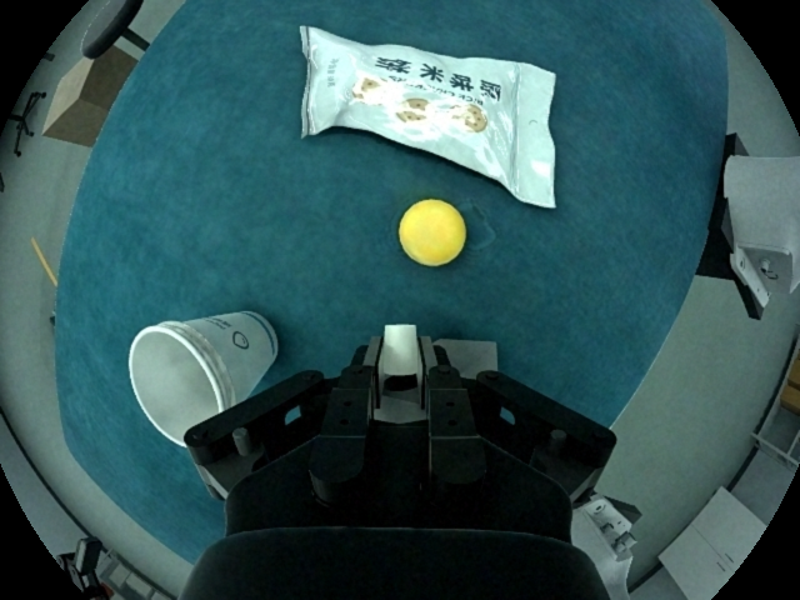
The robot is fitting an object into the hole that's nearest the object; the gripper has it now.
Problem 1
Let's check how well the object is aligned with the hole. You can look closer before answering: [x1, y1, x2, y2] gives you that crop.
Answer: [330, 290, 460, 420]
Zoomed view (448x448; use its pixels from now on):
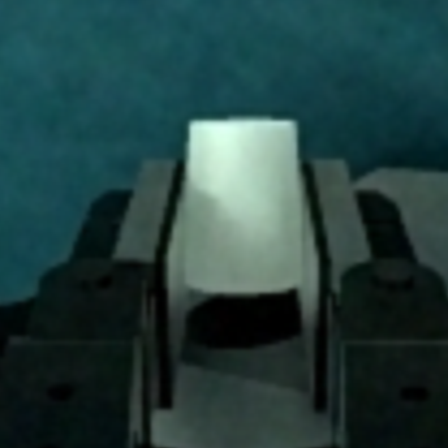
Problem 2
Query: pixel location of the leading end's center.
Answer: [243, 281]
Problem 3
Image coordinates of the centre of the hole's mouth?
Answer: [251, 316]
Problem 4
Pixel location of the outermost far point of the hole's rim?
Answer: [246, 288]
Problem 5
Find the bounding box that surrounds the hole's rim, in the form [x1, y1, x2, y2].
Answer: [179, 286, 323, 349]
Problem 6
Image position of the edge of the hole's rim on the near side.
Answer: [256, 347]
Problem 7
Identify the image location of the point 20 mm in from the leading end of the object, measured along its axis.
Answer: [242, 151]
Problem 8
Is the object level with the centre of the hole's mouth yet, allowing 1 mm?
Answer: No
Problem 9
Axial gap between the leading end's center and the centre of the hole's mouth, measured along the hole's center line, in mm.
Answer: 6.0 mm
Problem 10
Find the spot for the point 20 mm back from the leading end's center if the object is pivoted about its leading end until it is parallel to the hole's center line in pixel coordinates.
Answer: [225, 156]
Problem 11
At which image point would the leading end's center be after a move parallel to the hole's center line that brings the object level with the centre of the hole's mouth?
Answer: [249, 316]
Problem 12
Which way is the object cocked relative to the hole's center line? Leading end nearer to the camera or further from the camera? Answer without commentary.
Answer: Nearer
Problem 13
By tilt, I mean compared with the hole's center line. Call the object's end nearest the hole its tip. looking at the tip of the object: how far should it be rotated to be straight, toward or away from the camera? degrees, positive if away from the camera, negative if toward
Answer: +10°
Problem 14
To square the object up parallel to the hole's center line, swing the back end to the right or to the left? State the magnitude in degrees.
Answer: Left, 8°
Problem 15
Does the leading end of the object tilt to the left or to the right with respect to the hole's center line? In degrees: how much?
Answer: Left, 8°
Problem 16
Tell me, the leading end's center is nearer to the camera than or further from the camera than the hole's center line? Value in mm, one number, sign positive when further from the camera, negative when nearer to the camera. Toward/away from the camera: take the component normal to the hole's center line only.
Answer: -0.1
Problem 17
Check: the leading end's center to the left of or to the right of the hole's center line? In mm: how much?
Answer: Left, 0.3 mm
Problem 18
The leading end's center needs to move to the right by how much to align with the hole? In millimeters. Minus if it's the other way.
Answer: +0.3
